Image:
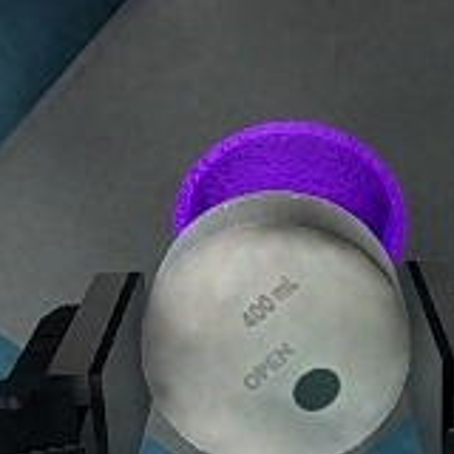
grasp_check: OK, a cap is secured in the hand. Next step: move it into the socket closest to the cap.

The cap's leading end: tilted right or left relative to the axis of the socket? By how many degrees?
0°
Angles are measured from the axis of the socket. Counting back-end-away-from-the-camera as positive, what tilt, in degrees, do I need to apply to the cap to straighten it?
10 degrees
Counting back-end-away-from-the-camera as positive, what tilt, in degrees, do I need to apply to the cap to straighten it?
10 degrees
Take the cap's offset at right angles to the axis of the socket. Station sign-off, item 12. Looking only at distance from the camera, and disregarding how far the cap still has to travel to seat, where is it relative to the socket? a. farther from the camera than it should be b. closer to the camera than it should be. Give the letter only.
b
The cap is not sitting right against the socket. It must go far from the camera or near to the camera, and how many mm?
Far from the camera, by 8 mm.
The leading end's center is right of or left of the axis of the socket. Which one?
Left
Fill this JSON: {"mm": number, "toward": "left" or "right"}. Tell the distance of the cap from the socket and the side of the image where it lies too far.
{"mm": 2, "toward": "left"}
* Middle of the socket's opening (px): [289, 229]
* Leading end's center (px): [277, 308]
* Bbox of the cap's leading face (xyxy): [153, 189, 400, 419]
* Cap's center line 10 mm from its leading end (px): [276, 333]
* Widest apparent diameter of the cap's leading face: 247 px
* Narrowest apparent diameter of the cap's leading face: 228 px
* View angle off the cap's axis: 22°
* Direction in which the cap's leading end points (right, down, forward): [-0.03, -0.28, 0.96]
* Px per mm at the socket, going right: 4.9
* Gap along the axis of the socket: 43 mm
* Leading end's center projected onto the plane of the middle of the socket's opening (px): [278, 196]
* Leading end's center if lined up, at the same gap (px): [291, 347]
